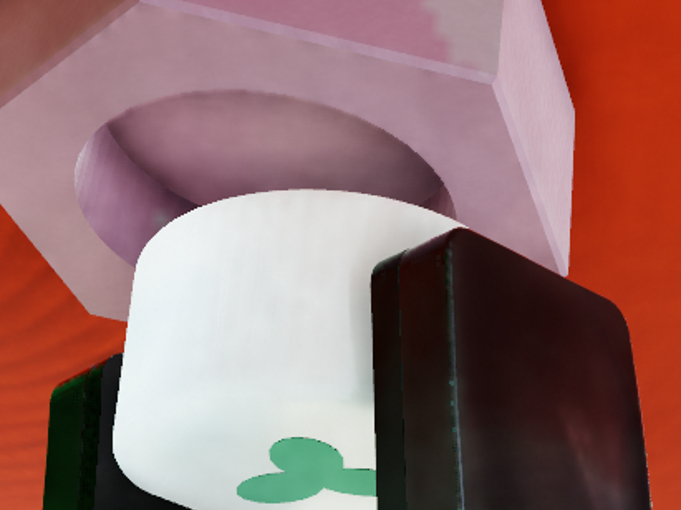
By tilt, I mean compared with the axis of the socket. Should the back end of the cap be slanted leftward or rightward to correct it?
It should be slanted leftward.
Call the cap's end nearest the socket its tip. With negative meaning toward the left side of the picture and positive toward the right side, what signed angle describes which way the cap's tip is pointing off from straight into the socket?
-4°
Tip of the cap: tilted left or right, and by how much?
Left by 4°
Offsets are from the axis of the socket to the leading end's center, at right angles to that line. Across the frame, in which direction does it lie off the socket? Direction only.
right
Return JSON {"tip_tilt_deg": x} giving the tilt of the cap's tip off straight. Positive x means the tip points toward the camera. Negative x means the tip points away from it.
{"tip_tilt_deg": 4}
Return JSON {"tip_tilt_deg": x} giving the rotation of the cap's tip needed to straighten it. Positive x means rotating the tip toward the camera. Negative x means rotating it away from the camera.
{"tip_tilt_deg": -4}
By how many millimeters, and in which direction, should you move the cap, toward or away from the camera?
3.3 mm away from the camera
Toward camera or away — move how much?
3.3 mm away from the camera.
